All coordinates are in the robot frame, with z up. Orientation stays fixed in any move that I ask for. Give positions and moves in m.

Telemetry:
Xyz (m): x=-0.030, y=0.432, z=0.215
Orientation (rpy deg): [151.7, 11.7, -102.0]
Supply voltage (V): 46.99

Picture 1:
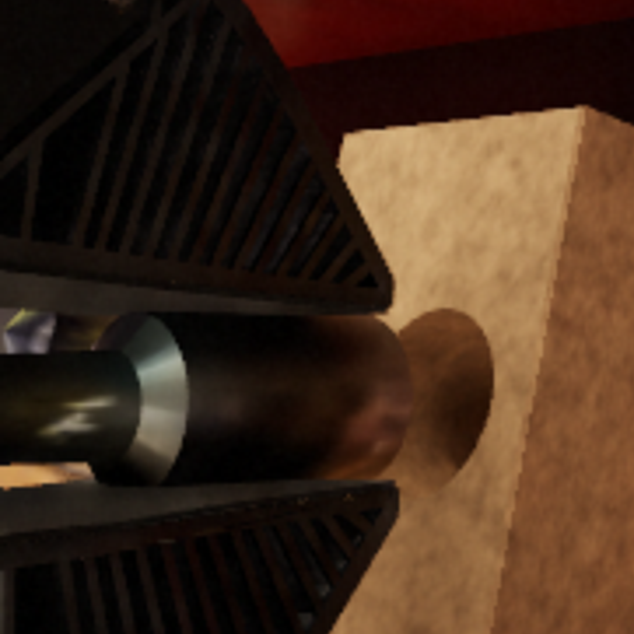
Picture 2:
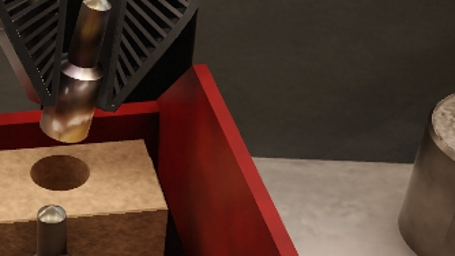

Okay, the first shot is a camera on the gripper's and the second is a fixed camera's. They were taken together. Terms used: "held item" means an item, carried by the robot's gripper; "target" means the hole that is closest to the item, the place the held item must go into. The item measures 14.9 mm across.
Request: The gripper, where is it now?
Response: x=-0.030, y=0.432, z=0.215
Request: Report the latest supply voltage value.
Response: 46.99 V
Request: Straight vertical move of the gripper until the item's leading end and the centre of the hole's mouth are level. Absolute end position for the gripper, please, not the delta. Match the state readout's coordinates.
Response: x=-0.030, y=0.432, z=0.203
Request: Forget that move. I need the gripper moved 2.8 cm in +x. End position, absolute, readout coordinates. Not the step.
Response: x=-0.002, y=0.432, z=0.215
